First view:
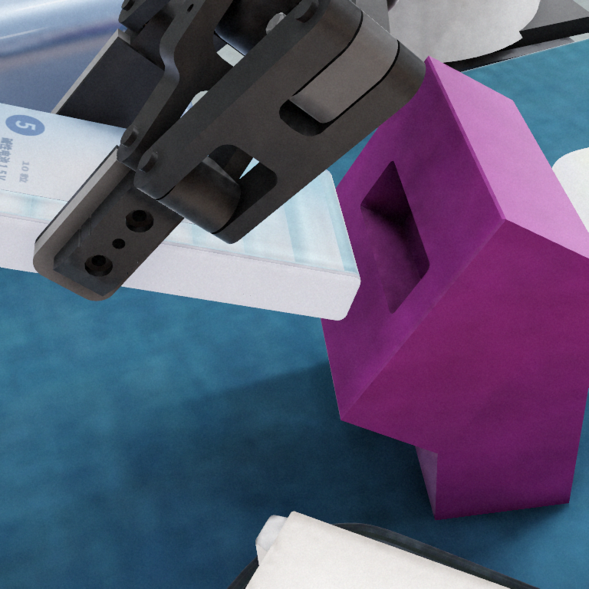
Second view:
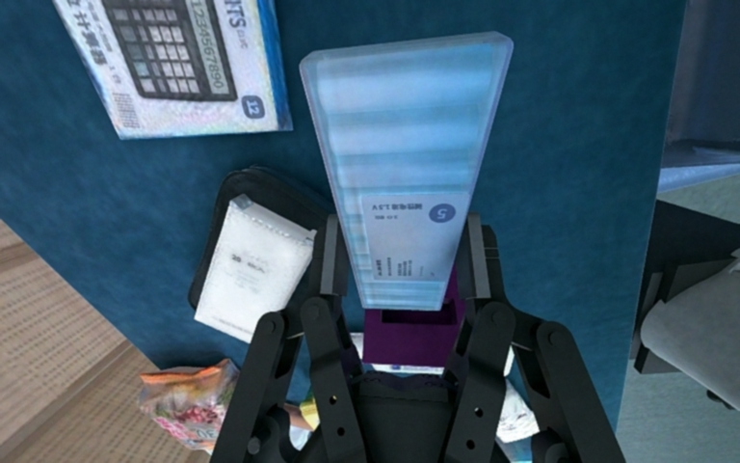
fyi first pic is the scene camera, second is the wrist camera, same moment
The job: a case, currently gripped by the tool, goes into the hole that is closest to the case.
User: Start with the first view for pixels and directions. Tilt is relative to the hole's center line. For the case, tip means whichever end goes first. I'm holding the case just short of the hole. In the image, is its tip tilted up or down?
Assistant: Up
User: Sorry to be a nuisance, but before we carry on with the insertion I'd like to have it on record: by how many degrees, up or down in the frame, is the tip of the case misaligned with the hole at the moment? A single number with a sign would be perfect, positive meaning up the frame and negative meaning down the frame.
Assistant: +12°
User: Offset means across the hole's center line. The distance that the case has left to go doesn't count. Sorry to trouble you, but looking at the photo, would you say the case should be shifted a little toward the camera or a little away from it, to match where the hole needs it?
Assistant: away
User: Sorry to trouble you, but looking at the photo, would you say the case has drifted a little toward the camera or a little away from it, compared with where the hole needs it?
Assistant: toward
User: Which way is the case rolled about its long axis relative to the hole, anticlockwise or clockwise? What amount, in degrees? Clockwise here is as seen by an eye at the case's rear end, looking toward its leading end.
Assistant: Clockwise, 1°
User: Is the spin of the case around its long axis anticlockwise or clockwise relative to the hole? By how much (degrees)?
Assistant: Clockwise, 1°
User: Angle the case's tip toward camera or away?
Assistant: away
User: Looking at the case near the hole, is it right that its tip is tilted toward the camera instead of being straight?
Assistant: Yes
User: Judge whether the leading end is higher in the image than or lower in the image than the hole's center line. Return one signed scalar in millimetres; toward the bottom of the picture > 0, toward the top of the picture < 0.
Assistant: 8.9
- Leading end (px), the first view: [338, 242]
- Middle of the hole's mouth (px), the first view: [392, 233]
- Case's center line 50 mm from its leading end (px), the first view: [169, 210]
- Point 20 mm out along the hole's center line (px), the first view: [337, 208]
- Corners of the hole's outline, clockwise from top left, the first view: [392, 158], [431, 266], [391, 316], [359, 204]
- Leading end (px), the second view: [400, 300]
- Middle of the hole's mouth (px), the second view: [417, 310]
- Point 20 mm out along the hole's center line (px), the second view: [420, 304]
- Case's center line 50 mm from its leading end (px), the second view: [400, 259]
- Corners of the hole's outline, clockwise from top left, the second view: [381, 296], [454, 298], [457, 325], [380, 322]
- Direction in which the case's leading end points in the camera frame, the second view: [0.10, 0.68, 0.73]
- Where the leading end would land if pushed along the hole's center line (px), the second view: [400, 306]
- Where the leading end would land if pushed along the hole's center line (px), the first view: [395, 266]
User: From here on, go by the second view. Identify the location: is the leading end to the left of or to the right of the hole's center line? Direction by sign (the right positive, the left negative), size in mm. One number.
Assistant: -13.7
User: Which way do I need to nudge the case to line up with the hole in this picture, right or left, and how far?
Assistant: Right, 13.7 mm
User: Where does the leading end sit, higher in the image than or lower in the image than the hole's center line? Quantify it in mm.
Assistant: Higher, 3.4 mm
